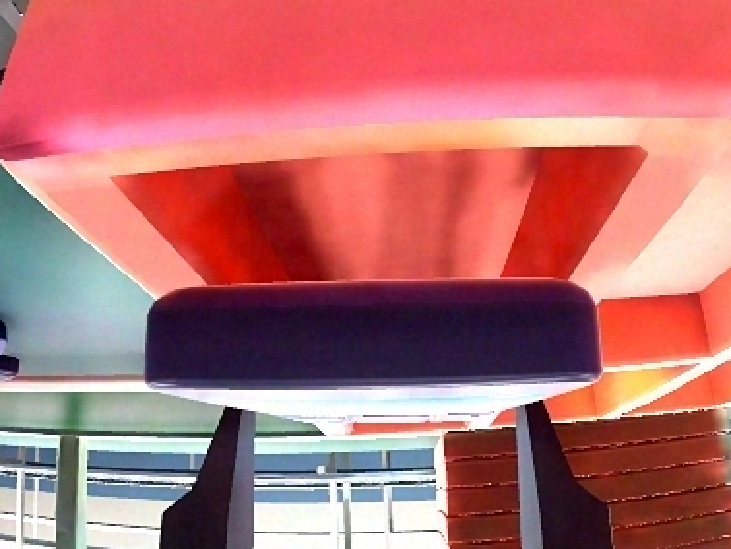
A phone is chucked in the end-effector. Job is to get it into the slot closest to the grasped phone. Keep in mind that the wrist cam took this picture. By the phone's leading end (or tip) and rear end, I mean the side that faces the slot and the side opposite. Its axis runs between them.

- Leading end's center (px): (384, 350)
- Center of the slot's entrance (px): (396, 321)
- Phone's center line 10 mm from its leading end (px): (385, 397)
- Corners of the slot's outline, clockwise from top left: (110, 175), (652, 145), (503, 374), (302, 383)
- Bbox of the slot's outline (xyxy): [110, 145, 652, 383]
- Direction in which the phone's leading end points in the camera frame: [-0.02, -0.97, 0.25]
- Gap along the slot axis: 6 mm
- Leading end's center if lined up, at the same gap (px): (397, 349)
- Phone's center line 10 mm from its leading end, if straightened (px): (386, 396)
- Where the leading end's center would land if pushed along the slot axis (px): (383, 322)
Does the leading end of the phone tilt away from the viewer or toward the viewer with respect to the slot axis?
Toward
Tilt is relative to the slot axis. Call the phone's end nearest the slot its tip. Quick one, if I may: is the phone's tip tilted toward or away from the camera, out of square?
Toward
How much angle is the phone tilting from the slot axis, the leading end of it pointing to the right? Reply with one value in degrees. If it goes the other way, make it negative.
+1
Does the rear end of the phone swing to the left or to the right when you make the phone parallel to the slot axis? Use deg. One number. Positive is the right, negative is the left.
+1
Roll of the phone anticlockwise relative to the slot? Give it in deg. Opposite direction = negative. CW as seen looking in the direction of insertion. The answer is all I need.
-1
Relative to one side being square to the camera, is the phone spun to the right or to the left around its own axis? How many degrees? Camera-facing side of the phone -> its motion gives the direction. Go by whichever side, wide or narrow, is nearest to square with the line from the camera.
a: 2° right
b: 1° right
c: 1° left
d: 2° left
d
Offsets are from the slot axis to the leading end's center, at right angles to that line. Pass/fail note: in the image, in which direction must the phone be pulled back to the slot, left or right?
Right
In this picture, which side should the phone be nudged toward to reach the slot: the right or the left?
It should be nudged toward the right.
